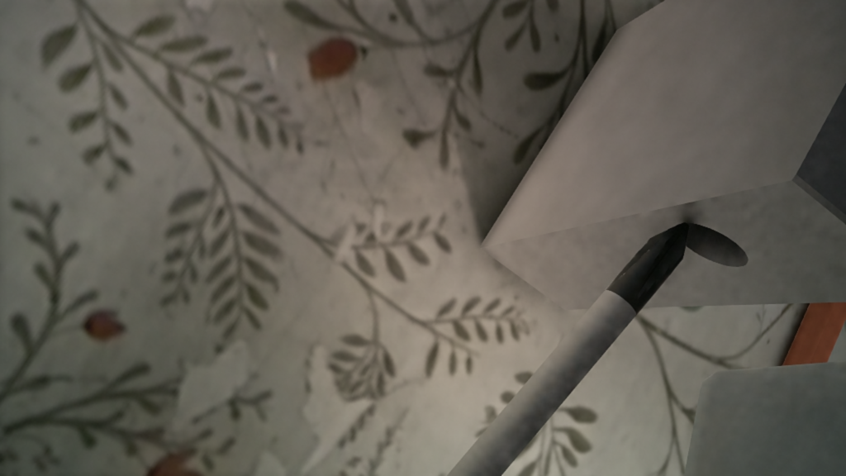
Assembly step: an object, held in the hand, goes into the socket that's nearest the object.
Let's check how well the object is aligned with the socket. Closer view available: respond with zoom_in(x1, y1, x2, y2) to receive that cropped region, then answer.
zoom_in(500, 90, 800, 390)
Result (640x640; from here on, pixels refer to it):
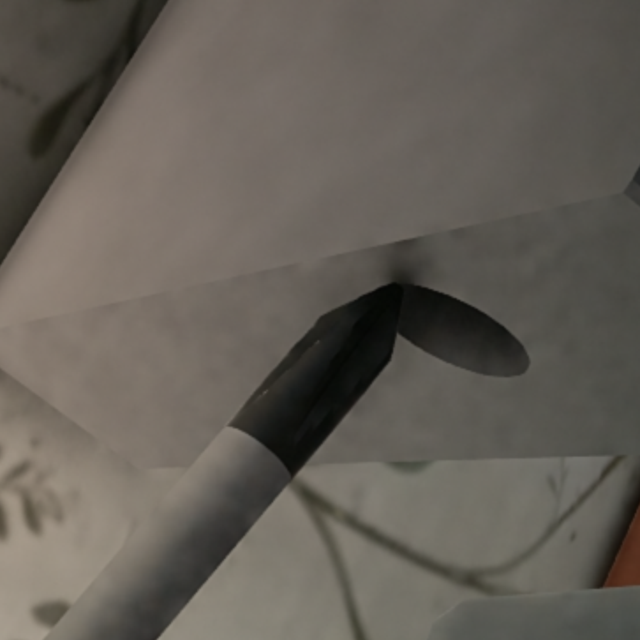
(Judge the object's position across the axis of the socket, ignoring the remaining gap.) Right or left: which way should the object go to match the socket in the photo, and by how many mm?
Right, 4.2 mm
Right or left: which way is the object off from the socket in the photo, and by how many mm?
Left, 4.2 mm
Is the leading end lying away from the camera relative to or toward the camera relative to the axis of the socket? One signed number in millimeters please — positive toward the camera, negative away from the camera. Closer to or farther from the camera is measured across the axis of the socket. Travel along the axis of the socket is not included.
+2.7
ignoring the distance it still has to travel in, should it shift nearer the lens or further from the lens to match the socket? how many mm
further from the lens, 2.7 mm
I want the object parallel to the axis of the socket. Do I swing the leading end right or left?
Left
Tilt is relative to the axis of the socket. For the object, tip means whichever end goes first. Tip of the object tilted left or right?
Right
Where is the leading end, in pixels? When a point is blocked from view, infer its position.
(398, 287)
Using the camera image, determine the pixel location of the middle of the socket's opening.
(449, 330)
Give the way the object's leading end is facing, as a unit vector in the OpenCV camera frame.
[0.66, -0.72, 0.19]
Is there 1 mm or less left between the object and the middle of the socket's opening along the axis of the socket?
Yes
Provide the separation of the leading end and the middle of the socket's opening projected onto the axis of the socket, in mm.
0.1 mm
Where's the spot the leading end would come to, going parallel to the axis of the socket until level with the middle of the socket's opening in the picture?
(399, 286)
